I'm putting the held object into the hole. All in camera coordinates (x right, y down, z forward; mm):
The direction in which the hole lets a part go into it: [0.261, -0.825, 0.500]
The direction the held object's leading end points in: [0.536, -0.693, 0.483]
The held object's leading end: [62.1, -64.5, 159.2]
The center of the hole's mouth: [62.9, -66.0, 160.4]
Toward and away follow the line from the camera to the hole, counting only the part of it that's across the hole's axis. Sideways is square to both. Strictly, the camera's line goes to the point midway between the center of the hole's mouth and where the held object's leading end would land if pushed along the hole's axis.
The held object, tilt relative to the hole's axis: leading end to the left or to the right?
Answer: right

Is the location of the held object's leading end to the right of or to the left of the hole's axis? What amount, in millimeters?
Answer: 0.2 mm left

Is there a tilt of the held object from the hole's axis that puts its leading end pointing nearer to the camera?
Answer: no
